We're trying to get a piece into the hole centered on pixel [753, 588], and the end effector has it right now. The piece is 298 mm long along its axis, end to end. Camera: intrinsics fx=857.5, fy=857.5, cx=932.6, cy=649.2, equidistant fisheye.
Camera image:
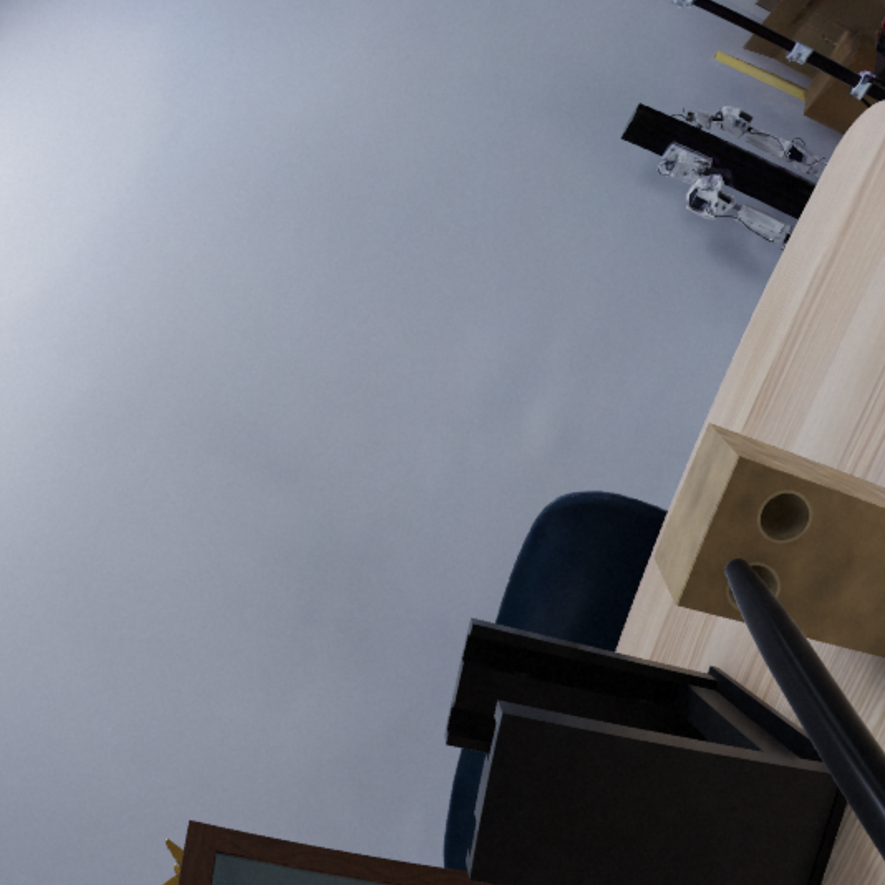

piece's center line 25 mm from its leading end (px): [759, 604]
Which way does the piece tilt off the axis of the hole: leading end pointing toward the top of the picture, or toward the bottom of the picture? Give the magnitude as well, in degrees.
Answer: 1 degree down
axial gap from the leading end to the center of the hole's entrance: 15.9 mm
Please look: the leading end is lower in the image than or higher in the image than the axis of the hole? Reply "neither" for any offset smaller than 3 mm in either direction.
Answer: higher
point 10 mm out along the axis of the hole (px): [762, 602]
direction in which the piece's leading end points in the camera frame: [-0.43, -0.48, 0.76]
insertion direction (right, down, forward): [-0.45, -0.48, 0.75]
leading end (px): [736, 567]
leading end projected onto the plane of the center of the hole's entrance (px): [722, 546]
